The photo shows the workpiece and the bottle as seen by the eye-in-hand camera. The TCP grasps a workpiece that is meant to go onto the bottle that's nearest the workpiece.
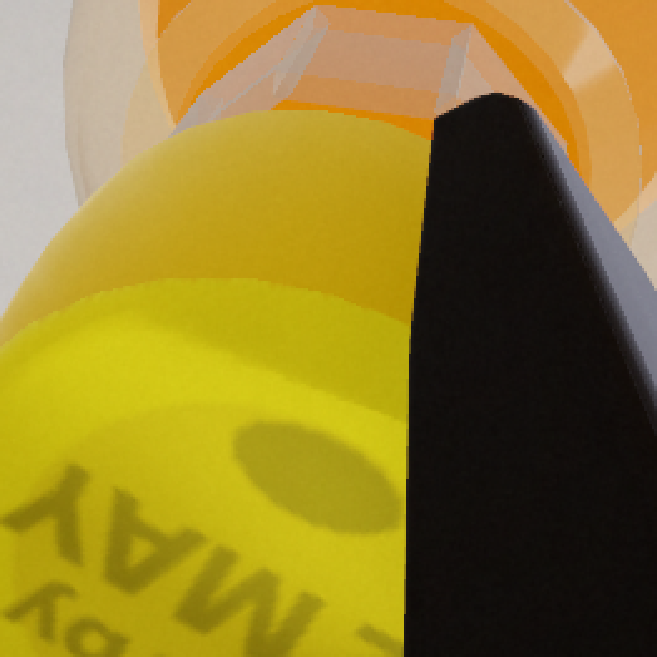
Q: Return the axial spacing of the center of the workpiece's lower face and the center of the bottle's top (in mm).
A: 4.9 mm
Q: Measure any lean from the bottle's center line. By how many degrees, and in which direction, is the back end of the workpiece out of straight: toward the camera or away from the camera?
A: 5°, away from the camera
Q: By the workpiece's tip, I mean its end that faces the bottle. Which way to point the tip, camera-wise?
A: Away from the camera.
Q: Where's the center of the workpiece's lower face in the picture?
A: (308, 373)
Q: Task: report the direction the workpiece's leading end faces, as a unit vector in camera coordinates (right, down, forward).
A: [0.23, -0.41, 0.88]
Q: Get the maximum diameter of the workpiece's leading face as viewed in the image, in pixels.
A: 570 px
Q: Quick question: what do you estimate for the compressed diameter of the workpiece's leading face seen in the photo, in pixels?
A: 488 px
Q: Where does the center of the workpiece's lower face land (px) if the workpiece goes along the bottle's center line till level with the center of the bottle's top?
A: (321, 334)
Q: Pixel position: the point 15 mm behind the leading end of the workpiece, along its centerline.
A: (253, 549)
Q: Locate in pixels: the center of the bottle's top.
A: (340, 285)
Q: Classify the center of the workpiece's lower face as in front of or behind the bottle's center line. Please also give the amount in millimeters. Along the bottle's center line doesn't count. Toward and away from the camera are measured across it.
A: Behind, 2.9 mm
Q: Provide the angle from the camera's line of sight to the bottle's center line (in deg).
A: 23°
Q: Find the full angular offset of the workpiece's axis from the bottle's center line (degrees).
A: 5°
